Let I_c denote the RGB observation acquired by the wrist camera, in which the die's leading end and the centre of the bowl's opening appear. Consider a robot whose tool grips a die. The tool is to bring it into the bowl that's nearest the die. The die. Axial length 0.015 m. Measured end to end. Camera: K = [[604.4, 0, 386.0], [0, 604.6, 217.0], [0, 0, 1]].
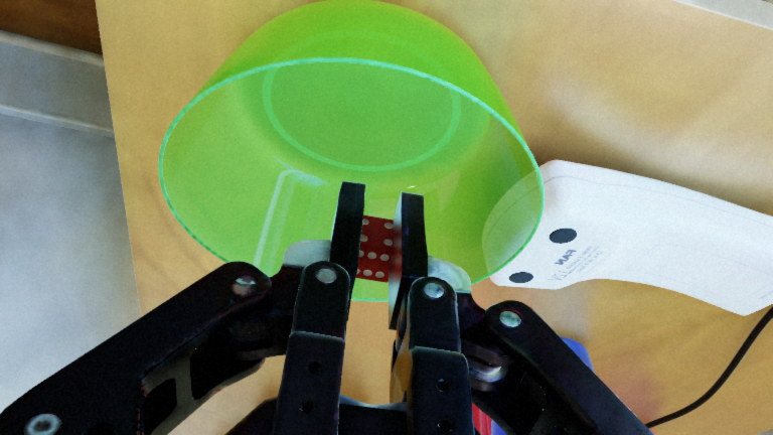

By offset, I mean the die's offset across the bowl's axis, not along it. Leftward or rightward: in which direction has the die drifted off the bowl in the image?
Rightward
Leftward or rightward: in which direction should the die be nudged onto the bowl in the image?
Leftward
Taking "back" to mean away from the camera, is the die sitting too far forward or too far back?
too far back
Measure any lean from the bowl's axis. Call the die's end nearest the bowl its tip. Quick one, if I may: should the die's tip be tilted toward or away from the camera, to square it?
Toward
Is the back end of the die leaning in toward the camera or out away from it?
toward
